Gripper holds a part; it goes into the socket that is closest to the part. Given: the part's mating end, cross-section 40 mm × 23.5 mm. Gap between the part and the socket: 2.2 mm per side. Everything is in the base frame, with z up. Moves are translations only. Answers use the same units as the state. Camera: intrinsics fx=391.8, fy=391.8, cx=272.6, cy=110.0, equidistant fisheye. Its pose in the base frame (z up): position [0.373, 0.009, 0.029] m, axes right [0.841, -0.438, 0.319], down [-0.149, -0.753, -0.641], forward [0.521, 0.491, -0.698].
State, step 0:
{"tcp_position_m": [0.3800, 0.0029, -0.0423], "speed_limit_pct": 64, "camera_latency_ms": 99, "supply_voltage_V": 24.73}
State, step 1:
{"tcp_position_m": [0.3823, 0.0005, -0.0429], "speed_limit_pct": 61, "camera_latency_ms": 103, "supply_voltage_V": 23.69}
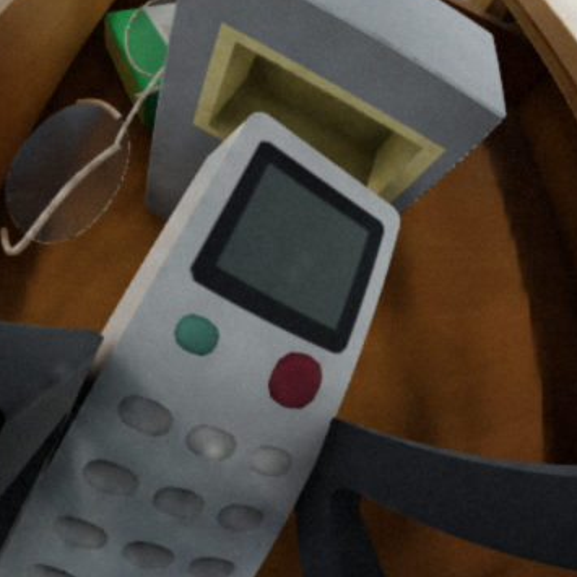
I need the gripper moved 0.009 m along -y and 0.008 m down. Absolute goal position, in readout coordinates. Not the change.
[0.3823, -0.0085, -0.0509]

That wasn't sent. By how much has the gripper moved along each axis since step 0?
[0.0023, -0.0024, -0.0006]
